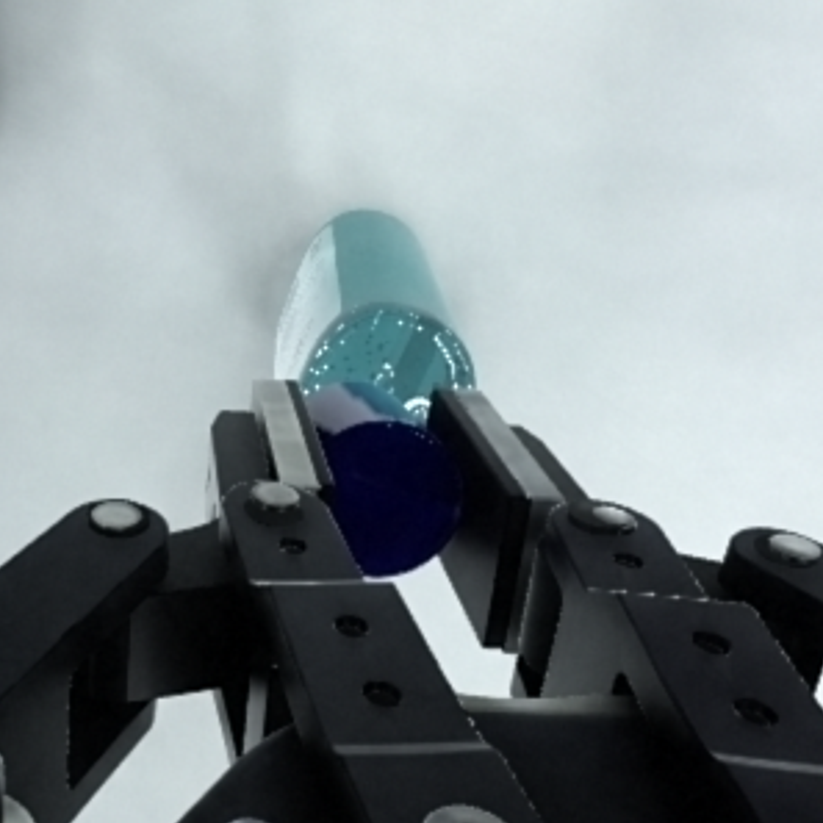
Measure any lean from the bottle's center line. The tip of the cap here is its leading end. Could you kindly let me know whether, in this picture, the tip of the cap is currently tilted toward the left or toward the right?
The tip is tilted toward the left.
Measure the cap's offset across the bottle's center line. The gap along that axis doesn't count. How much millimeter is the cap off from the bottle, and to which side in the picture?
3.7 mm to the left
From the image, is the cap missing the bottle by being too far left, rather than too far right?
Yes
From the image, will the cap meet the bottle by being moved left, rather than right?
No
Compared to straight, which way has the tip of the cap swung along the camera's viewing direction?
Away from the camera
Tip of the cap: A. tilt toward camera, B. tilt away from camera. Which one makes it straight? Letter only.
A
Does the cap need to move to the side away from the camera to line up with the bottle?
Yes
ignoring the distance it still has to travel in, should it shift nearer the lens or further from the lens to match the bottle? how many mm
further from the lens, 6.9 mm
